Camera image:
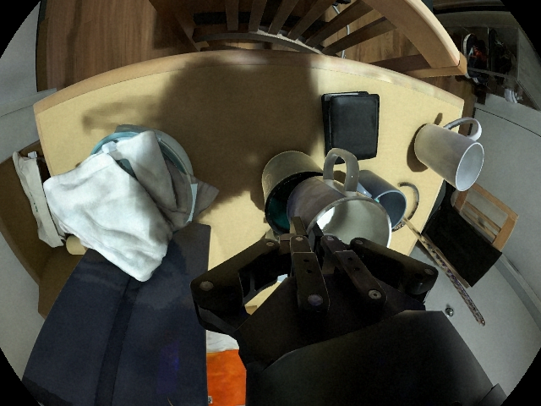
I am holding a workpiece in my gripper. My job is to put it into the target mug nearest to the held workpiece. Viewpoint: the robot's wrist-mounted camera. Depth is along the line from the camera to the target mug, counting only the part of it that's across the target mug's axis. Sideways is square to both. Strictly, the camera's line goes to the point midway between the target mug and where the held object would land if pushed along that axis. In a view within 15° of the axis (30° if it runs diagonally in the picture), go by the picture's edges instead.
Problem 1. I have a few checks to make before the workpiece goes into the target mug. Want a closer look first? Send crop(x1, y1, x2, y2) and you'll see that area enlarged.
crop(210, 110, 420, 320)
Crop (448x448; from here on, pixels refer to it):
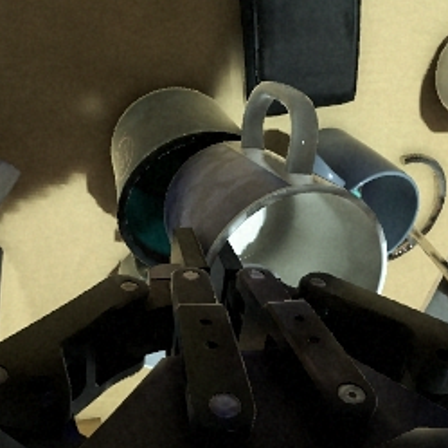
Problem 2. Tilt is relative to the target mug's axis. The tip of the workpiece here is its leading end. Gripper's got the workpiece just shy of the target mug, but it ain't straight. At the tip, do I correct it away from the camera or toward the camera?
Toward
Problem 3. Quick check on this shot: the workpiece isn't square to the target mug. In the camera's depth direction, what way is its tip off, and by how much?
Away from the camera, 15°
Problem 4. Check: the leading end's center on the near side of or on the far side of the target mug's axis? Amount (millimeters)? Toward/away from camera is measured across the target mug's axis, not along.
Near side, 10.5 mm
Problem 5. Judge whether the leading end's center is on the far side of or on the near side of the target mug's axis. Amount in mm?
Near side, 10.5 mm
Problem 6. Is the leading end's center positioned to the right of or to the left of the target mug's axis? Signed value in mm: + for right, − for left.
14.8
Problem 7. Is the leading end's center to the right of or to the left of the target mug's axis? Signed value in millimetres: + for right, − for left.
14.8
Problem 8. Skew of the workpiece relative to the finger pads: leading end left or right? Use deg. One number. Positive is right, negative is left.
-2
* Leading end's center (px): [231, 209]
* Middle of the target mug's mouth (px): [203, 212]
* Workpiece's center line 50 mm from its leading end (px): [261, 244]
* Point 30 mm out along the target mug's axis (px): [217, 242]
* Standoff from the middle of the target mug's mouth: 22.4 mm
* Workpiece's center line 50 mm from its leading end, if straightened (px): [263, 269]
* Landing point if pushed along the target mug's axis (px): [219, 187]
